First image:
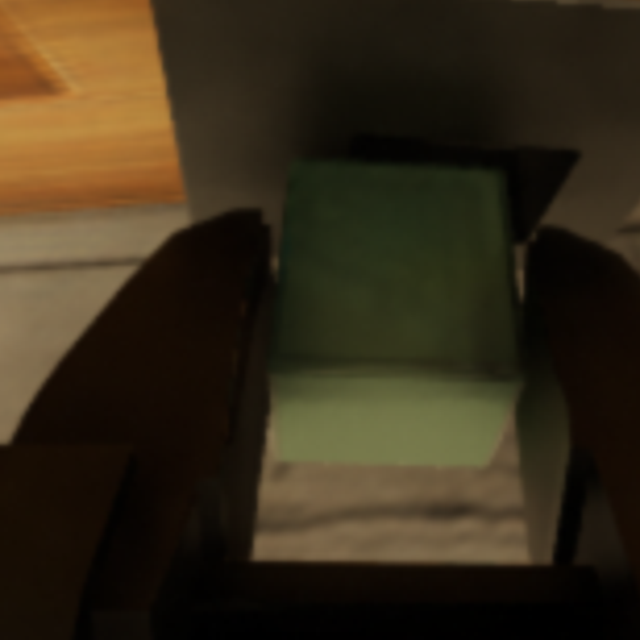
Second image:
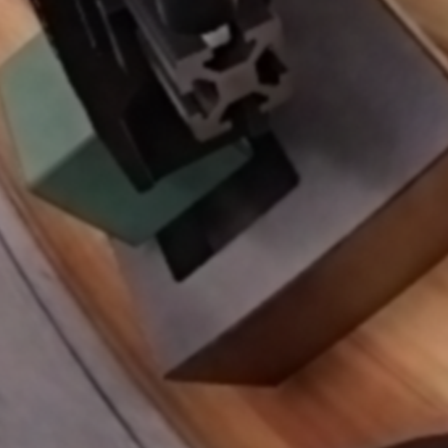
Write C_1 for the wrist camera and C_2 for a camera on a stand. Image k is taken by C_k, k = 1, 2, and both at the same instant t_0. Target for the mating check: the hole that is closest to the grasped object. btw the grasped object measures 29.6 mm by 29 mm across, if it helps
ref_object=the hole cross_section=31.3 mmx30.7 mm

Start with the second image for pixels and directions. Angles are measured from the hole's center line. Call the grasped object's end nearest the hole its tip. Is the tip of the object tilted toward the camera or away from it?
away
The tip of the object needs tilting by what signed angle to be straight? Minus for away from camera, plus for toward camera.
+4°
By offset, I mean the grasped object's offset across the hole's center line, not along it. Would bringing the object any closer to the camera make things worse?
No
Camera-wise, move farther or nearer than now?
Nearer
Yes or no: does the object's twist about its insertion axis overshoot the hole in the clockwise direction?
No
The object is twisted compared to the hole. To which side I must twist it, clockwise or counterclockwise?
Clockwise
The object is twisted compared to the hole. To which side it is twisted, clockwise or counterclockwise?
Counterclockwise
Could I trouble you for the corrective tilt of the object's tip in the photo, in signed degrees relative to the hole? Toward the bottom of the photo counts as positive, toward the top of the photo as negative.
-8°
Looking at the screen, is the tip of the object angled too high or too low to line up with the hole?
Too low
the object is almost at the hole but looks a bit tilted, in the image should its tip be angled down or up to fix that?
its tip should be angled up.
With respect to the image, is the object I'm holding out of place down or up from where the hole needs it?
up
